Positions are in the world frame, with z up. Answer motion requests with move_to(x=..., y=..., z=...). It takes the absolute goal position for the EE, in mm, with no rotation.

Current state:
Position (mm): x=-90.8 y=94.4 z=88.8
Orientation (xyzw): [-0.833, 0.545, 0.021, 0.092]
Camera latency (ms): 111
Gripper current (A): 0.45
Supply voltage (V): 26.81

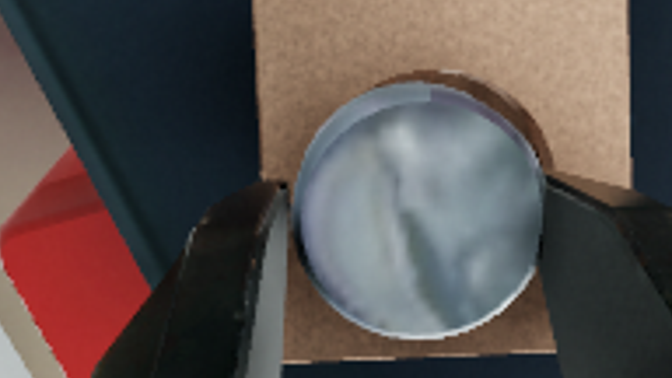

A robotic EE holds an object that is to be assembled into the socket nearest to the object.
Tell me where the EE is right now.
x=-90.8 y=94.4 z=88.8
